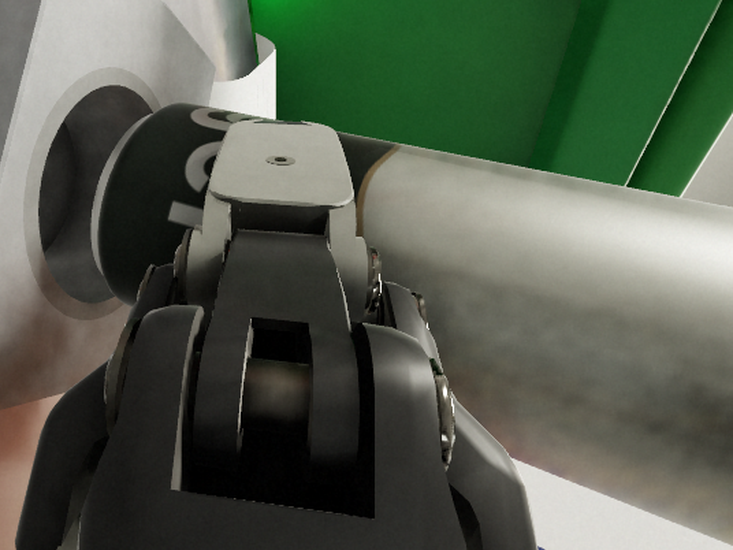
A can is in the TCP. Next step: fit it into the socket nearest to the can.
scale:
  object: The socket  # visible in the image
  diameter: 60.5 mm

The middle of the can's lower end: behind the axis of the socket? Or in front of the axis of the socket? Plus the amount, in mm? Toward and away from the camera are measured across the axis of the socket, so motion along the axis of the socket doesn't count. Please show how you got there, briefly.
Leading end at (143, 198), socket at (115, 195)
Gap along the axis ≈ 7.5 mm
Pushed straight in, it lands at (121, 195)
Its miss has a component of 6.0 px away from the viewer
Scale that way ≈ 1.96 px/mm
Offset = 6.0 / 1.96 = 3.1 mm
=> Behind, 3.1 mm

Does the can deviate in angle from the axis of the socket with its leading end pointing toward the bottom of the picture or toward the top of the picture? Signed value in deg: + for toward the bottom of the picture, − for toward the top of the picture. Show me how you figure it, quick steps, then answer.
Leading end at (143, 198)
50 mm back along its center line: (317, 249)
If it were straight, that would be at (322, 224)
The difference has a component of 25.9 px toward the bottom of the picture
At about 4.15 px/mm, that's 25.9 / 4.15 = 6.2 mm
Its tail end leans asin(6.2 / 50) = 7° that way, so its leading end points toward the top of the picture
=> -7
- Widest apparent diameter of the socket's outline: 220 px
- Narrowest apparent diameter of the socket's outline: 126 px
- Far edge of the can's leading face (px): (181, 204)
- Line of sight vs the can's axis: 60 deg
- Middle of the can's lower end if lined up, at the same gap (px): (138, 198)
